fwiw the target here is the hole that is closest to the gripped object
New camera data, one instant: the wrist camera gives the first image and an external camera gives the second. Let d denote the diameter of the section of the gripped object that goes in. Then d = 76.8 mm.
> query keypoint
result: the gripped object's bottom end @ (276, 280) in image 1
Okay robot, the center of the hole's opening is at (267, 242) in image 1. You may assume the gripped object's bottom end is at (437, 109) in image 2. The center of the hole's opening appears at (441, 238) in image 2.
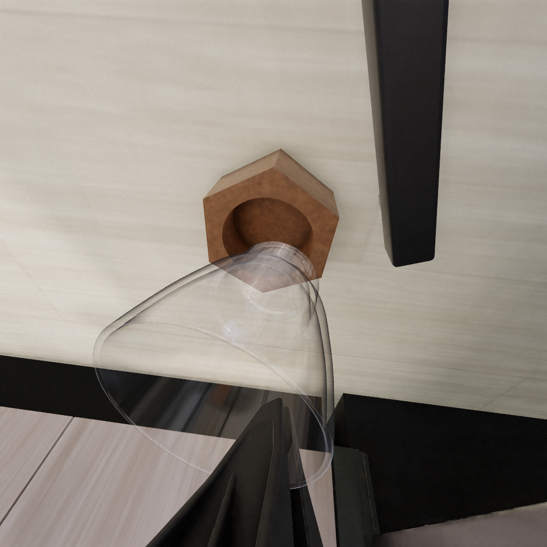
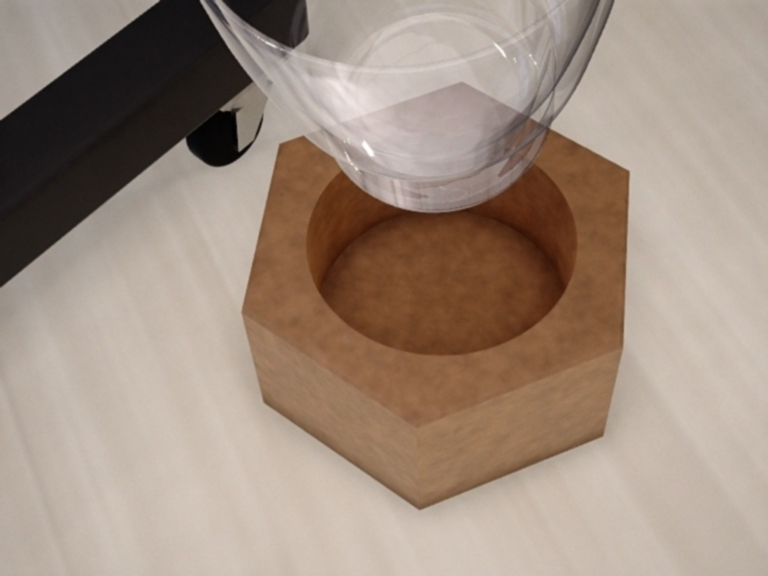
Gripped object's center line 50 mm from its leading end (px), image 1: (253, 324)
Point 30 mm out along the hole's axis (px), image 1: (262, 263)
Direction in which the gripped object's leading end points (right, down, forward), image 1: [0.27, -0.47, 0.84]
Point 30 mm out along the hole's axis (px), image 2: (440, 174)
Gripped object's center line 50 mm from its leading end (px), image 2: (422, 9)
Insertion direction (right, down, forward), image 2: [0.04, 0.55, 0.84]
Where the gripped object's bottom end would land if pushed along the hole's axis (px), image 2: (438, 202)
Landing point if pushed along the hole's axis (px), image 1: (281, 248)
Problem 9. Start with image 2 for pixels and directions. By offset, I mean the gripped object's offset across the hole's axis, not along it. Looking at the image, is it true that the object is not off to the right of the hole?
Yes
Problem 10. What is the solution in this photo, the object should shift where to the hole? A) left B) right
B
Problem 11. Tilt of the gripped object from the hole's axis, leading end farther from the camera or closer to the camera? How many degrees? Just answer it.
Farther, 14 deg
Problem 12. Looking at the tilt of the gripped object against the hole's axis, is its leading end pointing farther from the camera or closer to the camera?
Farther
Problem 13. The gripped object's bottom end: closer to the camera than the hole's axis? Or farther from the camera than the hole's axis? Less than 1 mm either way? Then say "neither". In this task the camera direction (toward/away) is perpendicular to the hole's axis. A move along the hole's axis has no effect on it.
Farther
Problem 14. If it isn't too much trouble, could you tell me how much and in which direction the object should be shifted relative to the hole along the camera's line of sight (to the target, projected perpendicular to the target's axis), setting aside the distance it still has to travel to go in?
13.1 mm toward the camera
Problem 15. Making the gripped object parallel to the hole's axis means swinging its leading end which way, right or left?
Left
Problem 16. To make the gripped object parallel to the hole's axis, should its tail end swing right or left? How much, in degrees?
Right, 4 deg
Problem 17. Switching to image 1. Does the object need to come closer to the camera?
Yes.
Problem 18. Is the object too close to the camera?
No.
